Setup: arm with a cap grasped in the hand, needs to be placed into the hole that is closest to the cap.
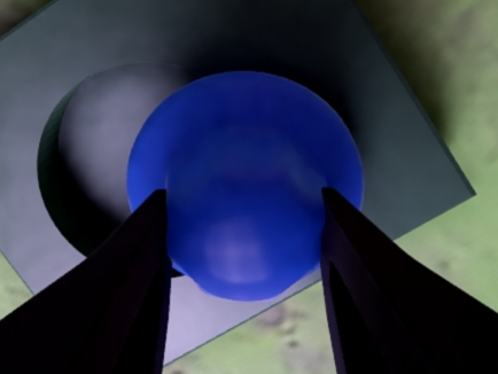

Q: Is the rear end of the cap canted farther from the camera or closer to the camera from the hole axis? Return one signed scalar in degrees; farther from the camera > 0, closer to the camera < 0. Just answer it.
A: 4.5

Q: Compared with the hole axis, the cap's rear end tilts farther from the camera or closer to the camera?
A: farther

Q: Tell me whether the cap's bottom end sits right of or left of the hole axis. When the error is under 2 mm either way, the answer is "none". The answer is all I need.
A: right

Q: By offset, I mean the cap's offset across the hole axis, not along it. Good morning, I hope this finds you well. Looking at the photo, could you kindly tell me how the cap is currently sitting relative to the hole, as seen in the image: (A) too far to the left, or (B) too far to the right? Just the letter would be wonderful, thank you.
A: B

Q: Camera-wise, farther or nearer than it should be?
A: Nearer

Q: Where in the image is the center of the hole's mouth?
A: [149, 174]

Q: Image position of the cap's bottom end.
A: [243, 182]

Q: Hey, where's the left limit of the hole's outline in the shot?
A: [37, 152]

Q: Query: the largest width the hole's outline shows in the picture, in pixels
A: 229 px

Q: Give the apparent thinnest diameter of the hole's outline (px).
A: 215 px

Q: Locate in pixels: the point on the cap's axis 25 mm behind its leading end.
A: [243, 241]

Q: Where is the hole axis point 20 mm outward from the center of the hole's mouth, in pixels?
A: [135, 207]

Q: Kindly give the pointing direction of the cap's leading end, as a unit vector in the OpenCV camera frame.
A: [0.08, -0.25, 0.96]

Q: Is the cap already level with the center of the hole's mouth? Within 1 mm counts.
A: no

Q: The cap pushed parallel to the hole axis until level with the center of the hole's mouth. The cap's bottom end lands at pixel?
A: [242, 170]
